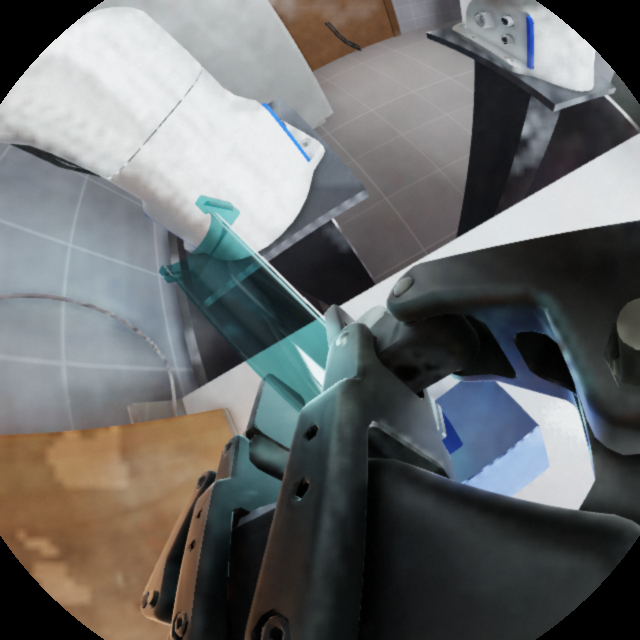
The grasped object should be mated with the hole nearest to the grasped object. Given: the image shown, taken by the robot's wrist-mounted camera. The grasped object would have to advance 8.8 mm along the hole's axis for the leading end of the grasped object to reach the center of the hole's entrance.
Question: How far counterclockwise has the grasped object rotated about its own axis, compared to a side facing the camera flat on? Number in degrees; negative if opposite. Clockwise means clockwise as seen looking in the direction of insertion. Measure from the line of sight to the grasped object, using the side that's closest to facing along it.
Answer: -28
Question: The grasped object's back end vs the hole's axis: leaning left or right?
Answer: left
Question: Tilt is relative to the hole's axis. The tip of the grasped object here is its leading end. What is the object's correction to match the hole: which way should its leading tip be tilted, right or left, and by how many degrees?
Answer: Left, 2 degrees
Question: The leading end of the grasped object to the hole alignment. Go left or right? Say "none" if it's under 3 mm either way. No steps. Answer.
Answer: none
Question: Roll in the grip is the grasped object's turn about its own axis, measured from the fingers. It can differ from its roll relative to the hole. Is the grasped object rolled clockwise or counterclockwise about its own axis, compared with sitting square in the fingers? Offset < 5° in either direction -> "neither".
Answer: clockwise
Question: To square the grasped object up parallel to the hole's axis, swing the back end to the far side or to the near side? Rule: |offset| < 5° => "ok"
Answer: near side
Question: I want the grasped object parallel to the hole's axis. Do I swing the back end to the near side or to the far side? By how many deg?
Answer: 15° to the near side
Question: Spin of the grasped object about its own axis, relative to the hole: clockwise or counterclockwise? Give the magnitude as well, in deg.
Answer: 8° clockwise
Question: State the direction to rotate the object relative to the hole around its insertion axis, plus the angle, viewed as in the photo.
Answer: counterclockwise, 8°
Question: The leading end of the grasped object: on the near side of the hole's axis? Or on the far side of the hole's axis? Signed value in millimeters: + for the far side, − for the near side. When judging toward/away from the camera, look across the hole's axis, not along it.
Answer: -2.5
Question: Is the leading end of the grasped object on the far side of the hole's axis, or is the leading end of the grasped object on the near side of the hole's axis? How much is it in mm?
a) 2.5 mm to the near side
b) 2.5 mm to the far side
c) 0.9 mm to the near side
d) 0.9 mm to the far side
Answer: a
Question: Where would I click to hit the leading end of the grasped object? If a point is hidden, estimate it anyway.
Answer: (404, 446)
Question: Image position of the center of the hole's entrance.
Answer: (410, 453)
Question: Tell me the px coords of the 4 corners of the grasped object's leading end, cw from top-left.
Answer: (372, 451), (440, 405), (446, 436), (365, 484)
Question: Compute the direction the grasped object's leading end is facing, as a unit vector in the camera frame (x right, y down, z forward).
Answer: [0.71, 0.70, -0.05]
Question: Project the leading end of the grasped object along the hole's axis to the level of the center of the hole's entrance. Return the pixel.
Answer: (413, 455)
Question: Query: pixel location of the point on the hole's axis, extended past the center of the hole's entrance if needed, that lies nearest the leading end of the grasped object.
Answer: (401, 444)
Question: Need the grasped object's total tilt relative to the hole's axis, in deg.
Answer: 15
